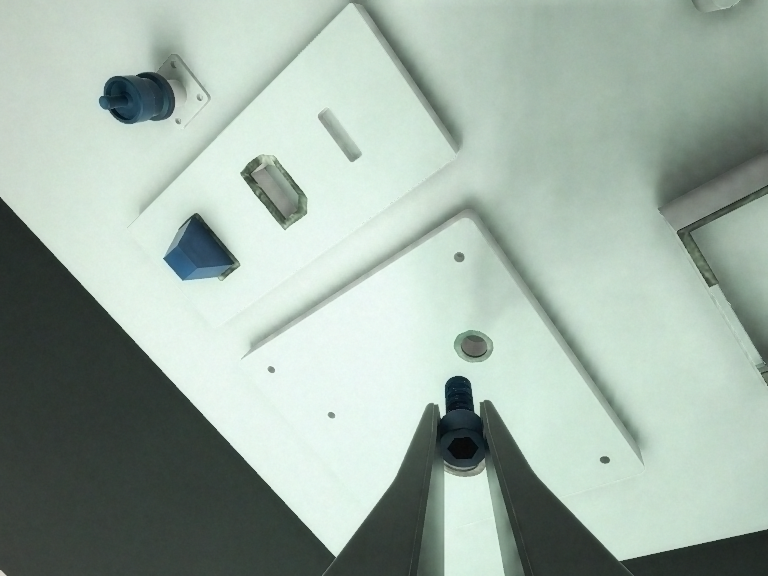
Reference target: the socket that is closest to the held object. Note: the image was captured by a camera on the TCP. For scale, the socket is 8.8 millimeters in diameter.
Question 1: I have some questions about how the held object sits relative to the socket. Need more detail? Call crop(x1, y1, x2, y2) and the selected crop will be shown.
crop(380, 320, 540, 480)
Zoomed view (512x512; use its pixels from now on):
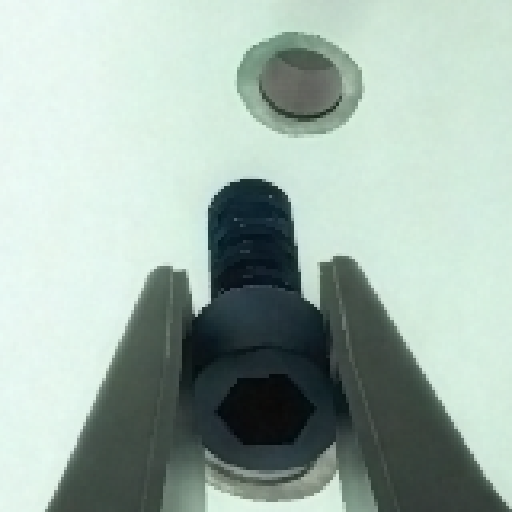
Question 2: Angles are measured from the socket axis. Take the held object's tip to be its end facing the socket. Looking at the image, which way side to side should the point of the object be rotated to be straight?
Right
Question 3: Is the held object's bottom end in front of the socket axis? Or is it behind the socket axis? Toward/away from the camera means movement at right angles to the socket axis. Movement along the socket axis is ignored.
behind
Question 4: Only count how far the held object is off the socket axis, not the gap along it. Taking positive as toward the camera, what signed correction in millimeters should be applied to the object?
+2.5 mm
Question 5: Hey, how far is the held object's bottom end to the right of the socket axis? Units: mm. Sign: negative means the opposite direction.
-2.5
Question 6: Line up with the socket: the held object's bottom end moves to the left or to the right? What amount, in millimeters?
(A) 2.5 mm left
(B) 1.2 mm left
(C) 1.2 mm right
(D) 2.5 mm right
D
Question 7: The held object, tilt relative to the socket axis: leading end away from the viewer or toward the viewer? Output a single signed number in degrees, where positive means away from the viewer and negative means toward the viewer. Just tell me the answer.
5
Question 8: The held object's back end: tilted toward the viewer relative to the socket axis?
yes
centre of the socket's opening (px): (300, 84)
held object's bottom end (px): (249, 212)
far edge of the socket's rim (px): (293, 119)
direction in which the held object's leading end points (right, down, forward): [0.10, -0.37, 0.93]
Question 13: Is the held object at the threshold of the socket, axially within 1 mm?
no
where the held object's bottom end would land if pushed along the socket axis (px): (273, 99)
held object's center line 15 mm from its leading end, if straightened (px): (228, 315)
